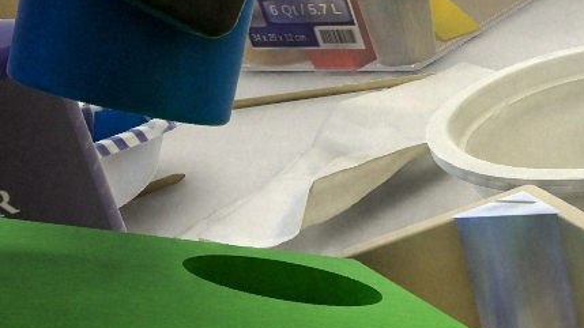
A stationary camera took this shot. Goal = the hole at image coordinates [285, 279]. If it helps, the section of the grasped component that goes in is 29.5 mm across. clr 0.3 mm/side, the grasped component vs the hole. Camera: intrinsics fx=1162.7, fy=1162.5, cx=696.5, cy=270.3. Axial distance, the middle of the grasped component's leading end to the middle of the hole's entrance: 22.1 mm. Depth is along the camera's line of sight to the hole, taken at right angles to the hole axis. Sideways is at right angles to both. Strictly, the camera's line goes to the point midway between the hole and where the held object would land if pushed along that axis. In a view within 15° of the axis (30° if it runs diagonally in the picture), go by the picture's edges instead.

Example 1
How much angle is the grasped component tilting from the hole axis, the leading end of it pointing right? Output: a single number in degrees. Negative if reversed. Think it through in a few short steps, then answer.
Leading end at (121, 102)
10 mm back along its center line: (134, 35)
If it were straight, that would be at (133, 34)
The difference has a component of 1.1 px right
At about 7.78 px/mm, that's 1.1 / 7.78 = 0.1 mm
Its back end leans asin(0.1 / 10) = 1° that way, so its leading end points left
Answer: -1
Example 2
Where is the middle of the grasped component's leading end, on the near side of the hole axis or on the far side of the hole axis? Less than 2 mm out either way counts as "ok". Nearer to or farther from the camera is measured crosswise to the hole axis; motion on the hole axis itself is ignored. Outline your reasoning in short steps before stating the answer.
Leading end at (121, 102), hole at (285, 279)
Gap along the axis ≈ 22.1 mm
Pushed straight in, it lands at (94, 249)
Its miss has a component of 1.5 px to the near side
Scale that way ≈ 1.33 px/mm
Offset = 1.5 / 1.33 = 1.1 mm
Answer: ok
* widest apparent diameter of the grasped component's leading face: 229 px
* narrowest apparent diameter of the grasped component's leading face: 18 px
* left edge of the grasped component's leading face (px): (6, 76)
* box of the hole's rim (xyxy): [182, 254, 382, 306]
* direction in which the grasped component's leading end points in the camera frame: [-0.25, 0.96, 0.11]
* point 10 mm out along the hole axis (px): (298, 218)
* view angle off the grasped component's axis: 85°
